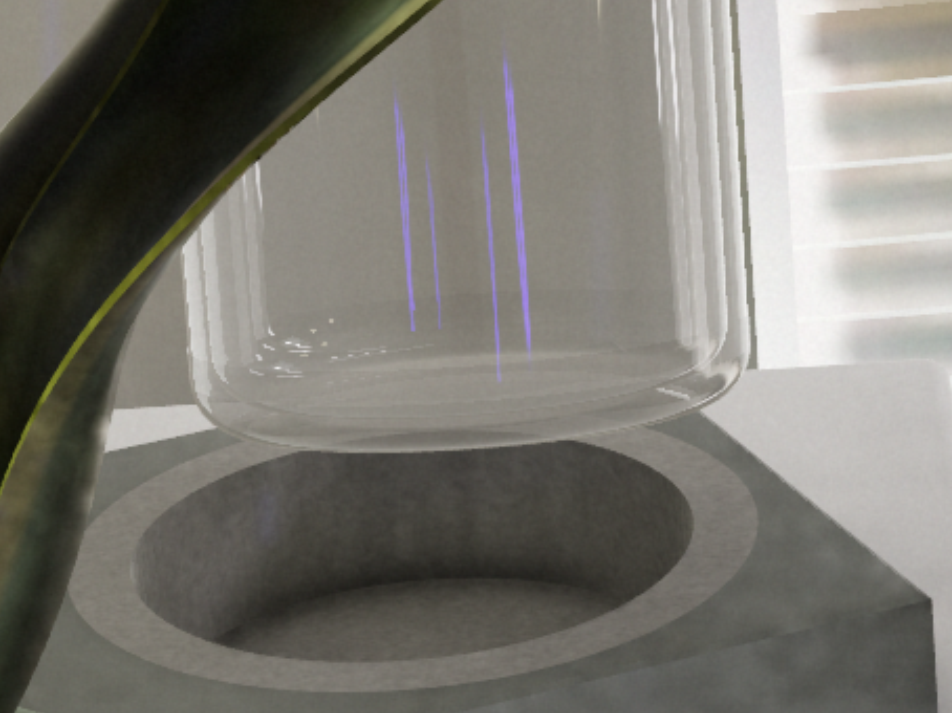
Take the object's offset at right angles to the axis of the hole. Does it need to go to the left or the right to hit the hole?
left

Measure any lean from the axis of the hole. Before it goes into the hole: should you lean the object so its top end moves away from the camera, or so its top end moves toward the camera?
toward
